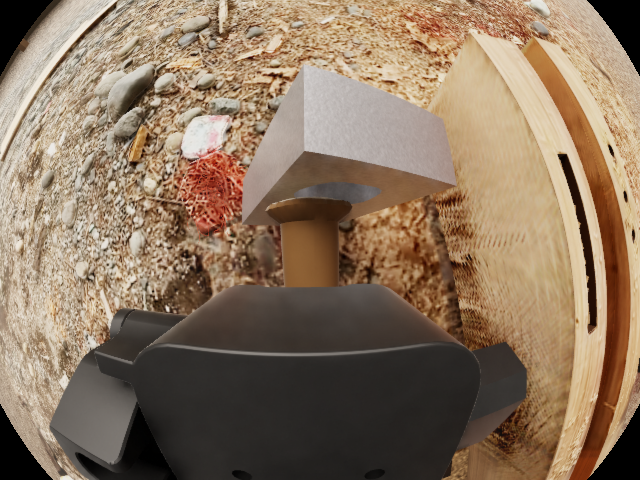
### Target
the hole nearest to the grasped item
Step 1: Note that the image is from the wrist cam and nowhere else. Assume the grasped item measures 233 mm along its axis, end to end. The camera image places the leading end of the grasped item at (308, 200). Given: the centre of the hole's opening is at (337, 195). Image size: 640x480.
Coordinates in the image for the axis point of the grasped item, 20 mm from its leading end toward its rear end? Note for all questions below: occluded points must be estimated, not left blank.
(309, 232)
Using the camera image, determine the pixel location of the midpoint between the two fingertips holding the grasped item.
(309, 311)
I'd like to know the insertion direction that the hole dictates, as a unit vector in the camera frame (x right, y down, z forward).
[-0.03, -0.99, 0.10]
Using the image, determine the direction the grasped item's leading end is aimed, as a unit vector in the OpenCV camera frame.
[-0.04, -1.00, 0.04]
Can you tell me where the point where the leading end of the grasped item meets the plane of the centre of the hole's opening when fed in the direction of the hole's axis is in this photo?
(308, 196)
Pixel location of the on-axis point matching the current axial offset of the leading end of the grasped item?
(337, 199)
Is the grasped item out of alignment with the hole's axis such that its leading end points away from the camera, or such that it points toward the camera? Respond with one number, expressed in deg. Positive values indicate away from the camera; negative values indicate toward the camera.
-3
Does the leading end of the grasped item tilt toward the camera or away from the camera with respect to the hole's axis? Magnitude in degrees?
3 deg toward
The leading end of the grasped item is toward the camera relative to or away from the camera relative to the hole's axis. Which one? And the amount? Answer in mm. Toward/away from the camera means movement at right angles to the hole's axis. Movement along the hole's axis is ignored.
Hard to tell from this view: probably between 5 mm toward and 5 mm away. A closer look or another angle would help.
